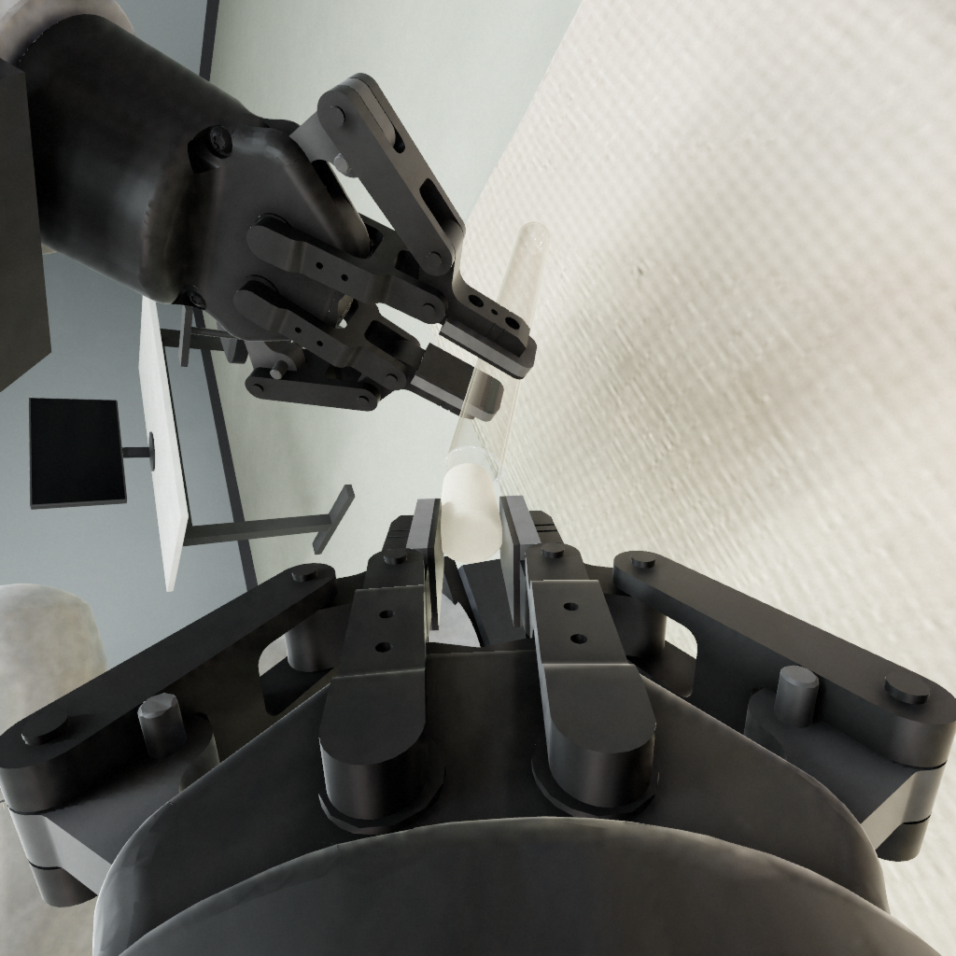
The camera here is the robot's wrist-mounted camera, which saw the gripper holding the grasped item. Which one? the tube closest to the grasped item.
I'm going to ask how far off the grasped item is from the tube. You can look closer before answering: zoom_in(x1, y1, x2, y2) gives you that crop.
zoom_in(390, 420, 560, 590)
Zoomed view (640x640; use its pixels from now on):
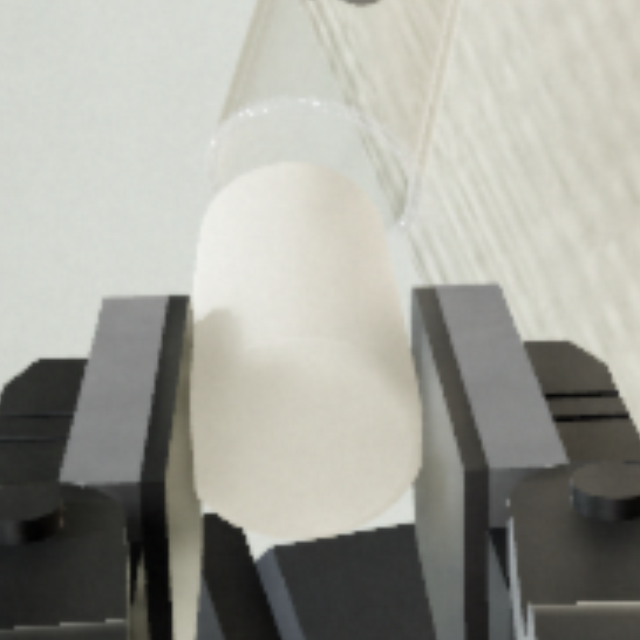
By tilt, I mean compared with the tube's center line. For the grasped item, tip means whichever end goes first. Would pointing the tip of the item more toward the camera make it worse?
No
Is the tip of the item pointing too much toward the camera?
No
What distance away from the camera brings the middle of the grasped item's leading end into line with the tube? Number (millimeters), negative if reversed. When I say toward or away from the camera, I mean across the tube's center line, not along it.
0
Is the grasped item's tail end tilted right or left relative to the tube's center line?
Right
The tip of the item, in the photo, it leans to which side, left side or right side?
left
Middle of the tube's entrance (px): (312, 185)
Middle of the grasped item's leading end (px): (292, 236)
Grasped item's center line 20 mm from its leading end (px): (298, 371)
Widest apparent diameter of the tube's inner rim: 194 px
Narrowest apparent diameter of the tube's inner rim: 134 px
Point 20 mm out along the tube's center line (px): (268, 351)
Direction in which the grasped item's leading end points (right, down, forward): [-0.04, -0.53, 0.84]
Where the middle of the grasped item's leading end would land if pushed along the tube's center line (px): (306, 180)
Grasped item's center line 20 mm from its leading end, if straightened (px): (245, 410)
